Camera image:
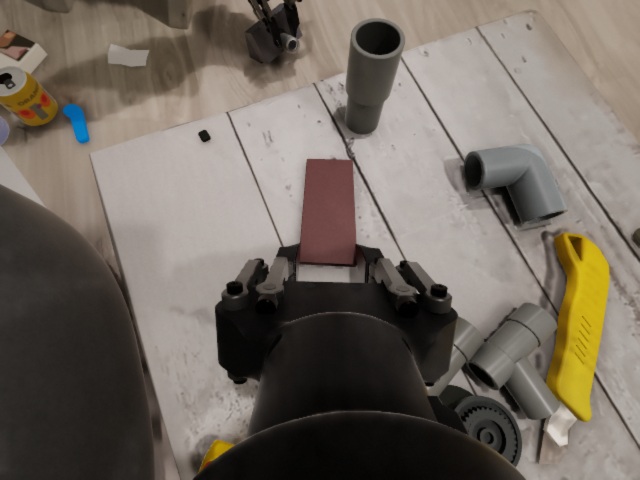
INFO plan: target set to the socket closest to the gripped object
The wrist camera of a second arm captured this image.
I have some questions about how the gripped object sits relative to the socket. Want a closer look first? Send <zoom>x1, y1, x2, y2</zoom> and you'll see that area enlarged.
<zoom>260, 0, 360, 100</zoom>
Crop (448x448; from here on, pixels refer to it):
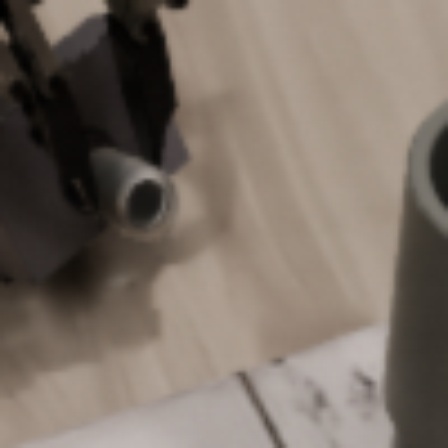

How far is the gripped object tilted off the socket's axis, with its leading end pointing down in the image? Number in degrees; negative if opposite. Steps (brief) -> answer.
Leading end at (104, 179)
30 mm back along its center line: (135, 198)
If it were straight, that would be at (144, 187)
The difference has a component of 12.0 px down in the image
At about 3.32 px/mm, that's 12.0 / 3.32 = 3.6 mm
Its tail end leans asin(3.6 / 30) = 7° that way, so its leading end points up in the image
Answer: -7

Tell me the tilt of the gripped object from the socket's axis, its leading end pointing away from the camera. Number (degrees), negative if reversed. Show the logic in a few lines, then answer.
Leading end at (104, 179)
30 mm back along its center line: (135, 198)
If it were straight, that would be at (144, 187)
The difference has a component of 7.6 px towards the camera
At about 2.56 px/mm, that's 7.6 / 2.56 = 3.0 mm
Its tail end leans asin(3.0 / 30) = 6° that way, so its leading end points away from the camera
Answer: +6
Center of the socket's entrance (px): (91, 171)
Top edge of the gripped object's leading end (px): (109, 147)
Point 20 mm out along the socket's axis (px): (116, 176)
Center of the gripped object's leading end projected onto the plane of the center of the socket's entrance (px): (85, 175)
